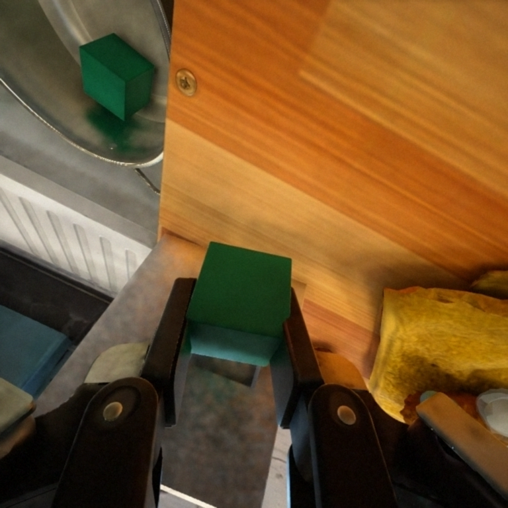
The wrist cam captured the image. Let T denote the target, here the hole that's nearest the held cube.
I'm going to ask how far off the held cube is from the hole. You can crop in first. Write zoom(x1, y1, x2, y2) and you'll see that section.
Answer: zoom(130, 270, 320, 460)
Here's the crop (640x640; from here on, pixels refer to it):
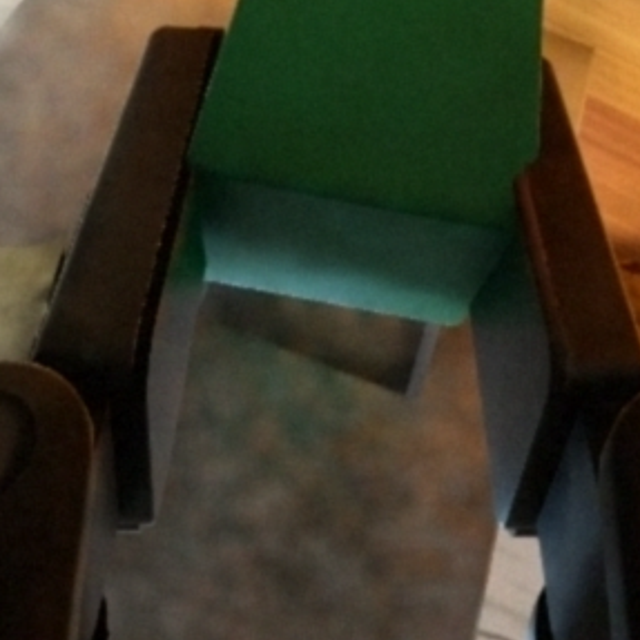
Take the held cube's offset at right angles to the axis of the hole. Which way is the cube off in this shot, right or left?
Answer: It's off to the left.
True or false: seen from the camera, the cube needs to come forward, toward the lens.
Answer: True
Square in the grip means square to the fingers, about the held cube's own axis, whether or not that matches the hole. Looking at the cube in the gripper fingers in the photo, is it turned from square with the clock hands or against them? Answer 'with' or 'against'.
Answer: with
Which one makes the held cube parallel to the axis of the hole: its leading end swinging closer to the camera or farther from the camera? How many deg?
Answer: 0.8° farther
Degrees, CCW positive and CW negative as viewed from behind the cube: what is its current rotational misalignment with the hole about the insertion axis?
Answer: 10.0°
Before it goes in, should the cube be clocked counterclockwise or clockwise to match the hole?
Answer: clockwise
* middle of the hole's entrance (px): (342, 232)
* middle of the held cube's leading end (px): (350, 176)
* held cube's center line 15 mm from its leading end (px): (367, 118)
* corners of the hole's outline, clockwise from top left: (278, 92), (483, 167), (419, 401), (176, 307)
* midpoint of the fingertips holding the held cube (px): (353, 96)
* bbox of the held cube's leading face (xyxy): [191, 47, 480, 328]
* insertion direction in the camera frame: [-0.17, 0.60, 0.78]
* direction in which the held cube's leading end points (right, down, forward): [-0.18, 0.61, 0.77]
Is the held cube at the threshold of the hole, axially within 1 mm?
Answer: no
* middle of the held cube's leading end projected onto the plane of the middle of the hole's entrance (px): (340, 213)
